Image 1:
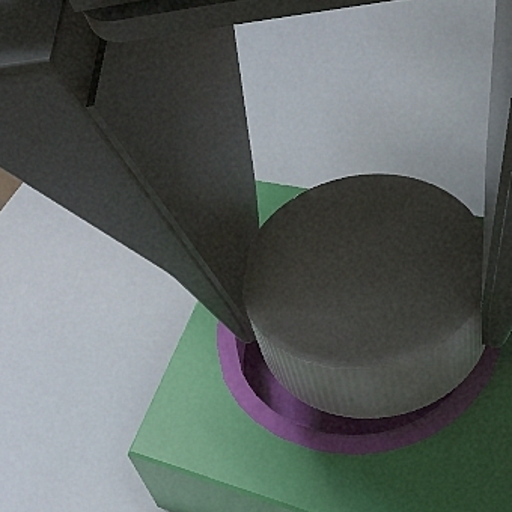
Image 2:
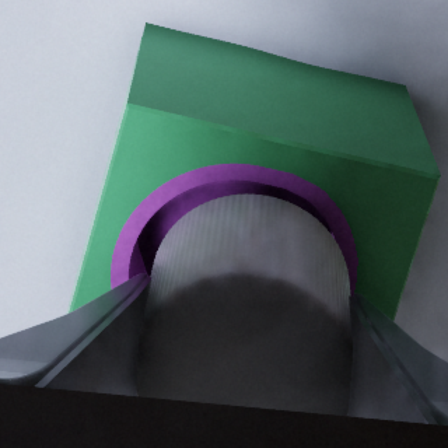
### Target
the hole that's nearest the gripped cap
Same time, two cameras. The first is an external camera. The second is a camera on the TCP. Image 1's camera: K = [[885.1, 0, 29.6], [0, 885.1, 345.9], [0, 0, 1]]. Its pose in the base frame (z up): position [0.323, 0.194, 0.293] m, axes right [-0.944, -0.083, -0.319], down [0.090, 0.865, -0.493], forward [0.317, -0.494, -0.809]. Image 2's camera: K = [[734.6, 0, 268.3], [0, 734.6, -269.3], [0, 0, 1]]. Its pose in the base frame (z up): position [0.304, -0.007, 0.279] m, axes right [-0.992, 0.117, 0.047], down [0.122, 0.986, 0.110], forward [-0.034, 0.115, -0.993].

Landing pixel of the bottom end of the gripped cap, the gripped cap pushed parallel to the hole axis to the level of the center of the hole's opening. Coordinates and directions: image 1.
(373, 331)
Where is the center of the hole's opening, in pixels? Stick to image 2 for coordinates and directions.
(235, 276)
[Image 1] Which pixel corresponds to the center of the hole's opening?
(351, 329)
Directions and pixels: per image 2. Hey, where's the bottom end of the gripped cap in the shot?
(254, 285)
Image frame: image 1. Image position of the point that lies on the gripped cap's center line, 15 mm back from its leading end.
(365, 277)
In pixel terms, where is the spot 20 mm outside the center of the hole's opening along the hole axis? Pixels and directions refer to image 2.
(235, 380)
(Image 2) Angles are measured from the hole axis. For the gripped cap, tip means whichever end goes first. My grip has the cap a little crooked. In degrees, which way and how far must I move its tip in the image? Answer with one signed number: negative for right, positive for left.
5°
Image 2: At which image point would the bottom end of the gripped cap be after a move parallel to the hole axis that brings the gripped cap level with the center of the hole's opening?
(254, 277)
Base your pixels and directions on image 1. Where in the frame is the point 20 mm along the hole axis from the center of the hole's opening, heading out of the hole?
(348, 264)
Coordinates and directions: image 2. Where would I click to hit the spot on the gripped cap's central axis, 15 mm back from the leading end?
(249, 361)
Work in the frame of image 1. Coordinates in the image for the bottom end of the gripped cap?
(373, 326)
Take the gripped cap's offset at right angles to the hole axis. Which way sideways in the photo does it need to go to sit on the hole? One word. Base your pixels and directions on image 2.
left
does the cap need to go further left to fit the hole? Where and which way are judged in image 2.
yes
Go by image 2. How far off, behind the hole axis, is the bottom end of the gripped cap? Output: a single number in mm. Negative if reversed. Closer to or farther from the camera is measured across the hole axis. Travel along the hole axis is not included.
0.4
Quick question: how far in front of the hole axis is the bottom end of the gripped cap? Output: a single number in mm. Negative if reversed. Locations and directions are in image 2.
-0.4
